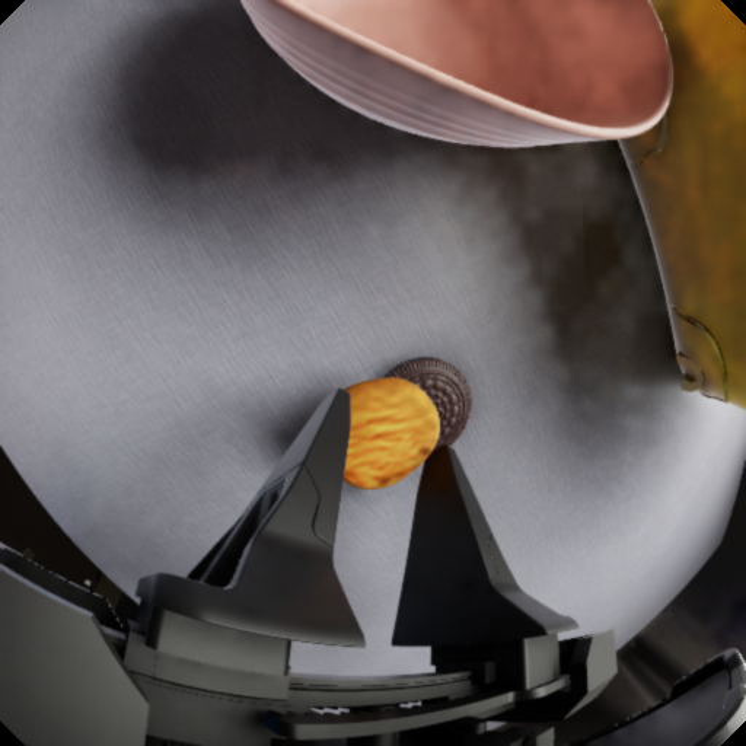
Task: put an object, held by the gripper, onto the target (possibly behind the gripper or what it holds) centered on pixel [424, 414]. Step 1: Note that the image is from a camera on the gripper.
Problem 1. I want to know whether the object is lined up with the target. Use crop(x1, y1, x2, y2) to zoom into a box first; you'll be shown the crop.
crop(200, 200, 530, 530)
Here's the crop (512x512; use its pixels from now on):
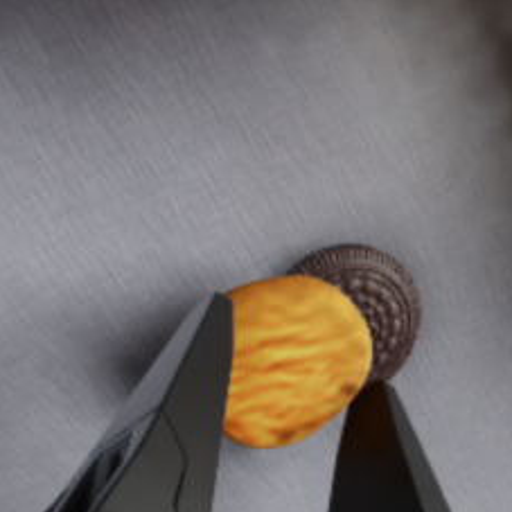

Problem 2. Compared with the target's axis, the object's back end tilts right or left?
right

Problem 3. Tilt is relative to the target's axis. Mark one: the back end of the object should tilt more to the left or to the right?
left

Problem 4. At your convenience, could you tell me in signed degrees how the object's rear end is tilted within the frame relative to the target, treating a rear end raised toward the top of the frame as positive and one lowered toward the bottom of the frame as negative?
-7.1°

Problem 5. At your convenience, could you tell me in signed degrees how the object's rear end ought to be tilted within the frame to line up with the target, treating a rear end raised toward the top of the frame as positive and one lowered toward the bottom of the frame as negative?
+7.1°

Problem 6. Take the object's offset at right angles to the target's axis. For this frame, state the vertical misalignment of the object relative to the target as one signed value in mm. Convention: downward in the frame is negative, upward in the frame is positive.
-1.1 mm

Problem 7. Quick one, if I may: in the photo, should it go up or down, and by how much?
Up, 1.1 mm

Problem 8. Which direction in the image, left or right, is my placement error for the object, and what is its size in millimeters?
Left, 21.5 mm

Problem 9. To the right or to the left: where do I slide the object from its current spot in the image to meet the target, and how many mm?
To the right, 21.5 mm

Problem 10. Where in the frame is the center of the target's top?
(348, 332)

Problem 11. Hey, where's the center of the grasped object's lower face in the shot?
(274, 360)

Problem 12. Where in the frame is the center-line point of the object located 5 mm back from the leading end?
(281, 372)

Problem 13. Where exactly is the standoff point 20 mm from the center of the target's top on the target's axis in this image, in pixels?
(379, 364)

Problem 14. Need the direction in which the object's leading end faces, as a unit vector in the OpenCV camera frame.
[-0.26, -0.36, 0.90]

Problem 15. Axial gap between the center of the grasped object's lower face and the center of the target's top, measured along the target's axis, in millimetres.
10.2 mm

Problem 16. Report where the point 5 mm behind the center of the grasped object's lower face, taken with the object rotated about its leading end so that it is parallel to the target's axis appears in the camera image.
(279, 369)

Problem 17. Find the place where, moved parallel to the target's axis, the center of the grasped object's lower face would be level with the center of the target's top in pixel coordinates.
(265, 344)

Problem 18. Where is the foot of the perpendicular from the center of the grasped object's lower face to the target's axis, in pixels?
(363, 347)
